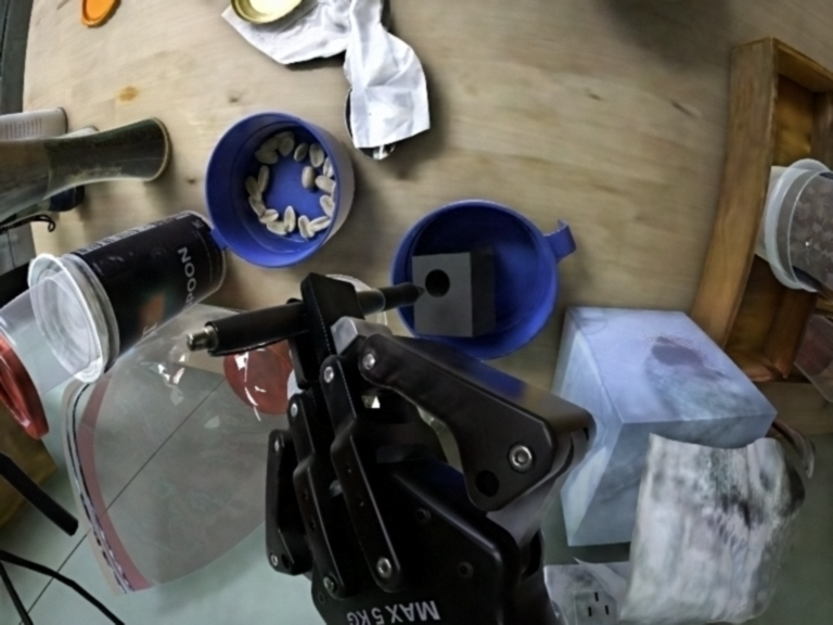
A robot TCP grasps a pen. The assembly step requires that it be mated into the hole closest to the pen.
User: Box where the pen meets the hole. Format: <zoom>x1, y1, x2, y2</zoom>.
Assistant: <zoom>360, 230, 470, 340</zoom>
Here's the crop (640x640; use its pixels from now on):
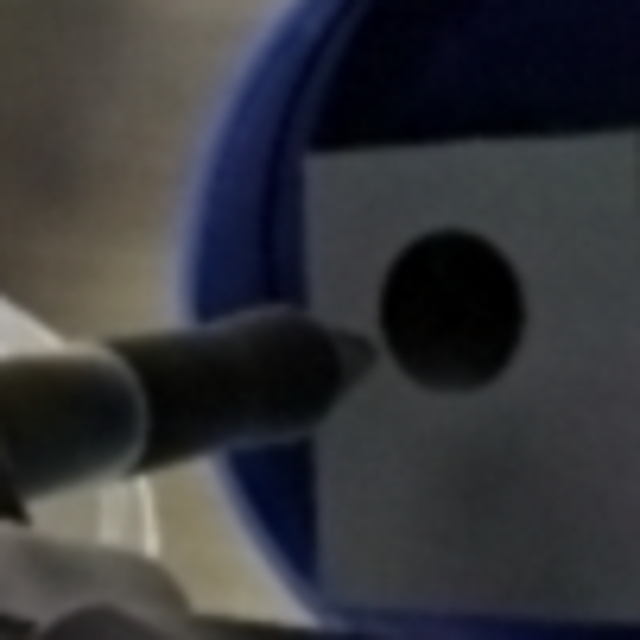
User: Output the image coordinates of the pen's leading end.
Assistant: (367, 354)
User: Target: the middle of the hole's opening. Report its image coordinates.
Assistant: (450, 312)
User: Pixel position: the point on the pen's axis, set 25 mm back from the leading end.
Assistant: (229, 384)
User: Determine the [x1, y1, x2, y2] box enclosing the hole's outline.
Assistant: [379, 229, 523, 395]
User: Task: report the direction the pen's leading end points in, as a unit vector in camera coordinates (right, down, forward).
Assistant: [0.49, -0.15, 0.86]
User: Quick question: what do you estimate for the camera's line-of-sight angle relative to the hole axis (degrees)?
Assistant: 29.6
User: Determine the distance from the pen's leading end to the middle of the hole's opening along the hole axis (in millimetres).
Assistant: 18
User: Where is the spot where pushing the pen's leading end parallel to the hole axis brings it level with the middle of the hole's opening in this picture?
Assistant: (460, 347)
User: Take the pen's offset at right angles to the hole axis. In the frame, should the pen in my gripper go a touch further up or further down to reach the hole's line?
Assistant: up
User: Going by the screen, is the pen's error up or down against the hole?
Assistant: The error is down on the screen.
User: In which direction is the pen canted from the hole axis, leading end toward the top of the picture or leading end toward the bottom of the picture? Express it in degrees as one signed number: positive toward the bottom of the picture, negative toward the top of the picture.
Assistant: -3.5
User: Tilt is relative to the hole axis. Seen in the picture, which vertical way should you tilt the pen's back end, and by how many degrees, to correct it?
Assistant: Up, 3.5°
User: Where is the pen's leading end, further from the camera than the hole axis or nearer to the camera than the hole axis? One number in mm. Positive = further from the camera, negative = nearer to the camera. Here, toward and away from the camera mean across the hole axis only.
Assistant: -1
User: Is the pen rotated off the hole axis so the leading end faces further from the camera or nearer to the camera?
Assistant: Further
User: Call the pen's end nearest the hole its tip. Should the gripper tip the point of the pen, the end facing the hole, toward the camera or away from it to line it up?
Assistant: Toward the camera
